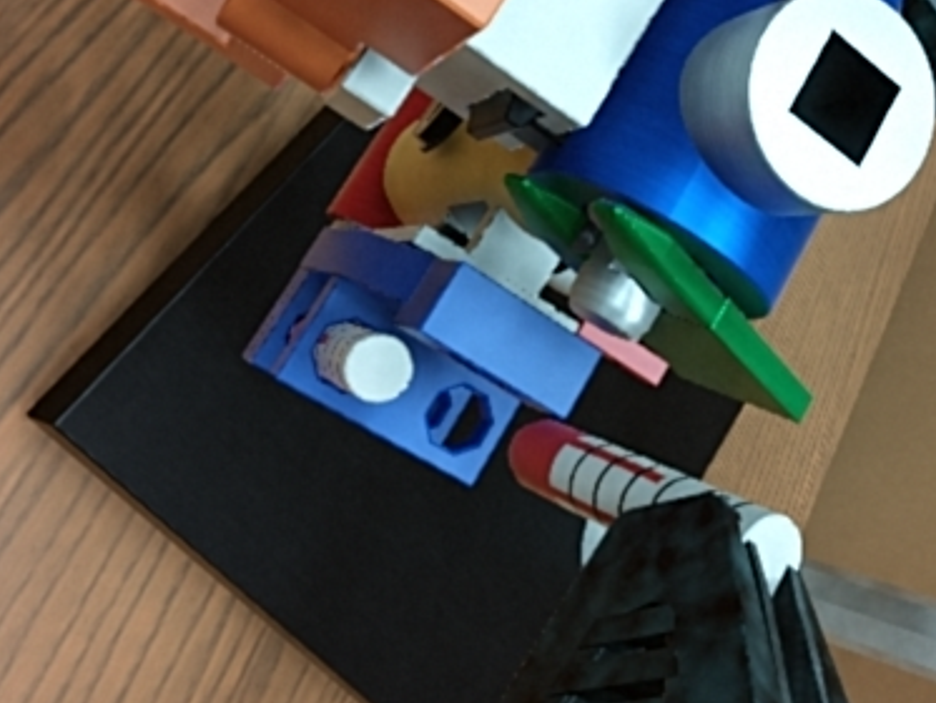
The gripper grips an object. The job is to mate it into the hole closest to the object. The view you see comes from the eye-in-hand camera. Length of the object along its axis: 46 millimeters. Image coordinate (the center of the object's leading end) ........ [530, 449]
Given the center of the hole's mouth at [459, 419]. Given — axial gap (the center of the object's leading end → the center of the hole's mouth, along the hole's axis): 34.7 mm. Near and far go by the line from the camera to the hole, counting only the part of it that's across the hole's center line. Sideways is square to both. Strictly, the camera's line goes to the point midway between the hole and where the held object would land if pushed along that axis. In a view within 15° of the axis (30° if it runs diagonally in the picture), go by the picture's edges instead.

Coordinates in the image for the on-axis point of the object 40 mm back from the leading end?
[731, 542]

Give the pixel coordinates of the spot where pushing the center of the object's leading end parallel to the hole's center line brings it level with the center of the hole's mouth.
[449, 413]

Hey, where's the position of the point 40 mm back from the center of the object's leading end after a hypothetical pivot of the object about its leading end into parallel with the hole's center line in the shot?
[675, 512]

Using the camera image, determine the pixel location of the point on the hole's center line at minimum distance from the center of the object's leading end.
[541, 455]

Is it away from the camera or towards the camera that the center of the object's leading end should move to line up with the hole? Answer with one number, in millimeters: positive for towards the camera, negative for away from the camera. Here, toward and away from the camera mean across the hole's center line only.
-1.8

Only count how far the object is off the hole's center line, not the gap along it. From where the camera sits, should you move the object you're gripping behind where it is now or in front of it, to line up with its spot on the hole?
Behind

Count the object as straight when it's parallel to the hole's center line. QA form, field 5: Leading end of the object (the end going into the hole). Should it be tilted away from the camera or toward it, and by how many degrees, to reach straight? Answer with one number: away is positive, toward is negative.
12°

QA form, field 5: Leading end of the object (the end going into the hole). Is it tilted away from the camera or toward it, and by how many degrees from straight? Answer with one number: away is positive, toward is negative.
-12°
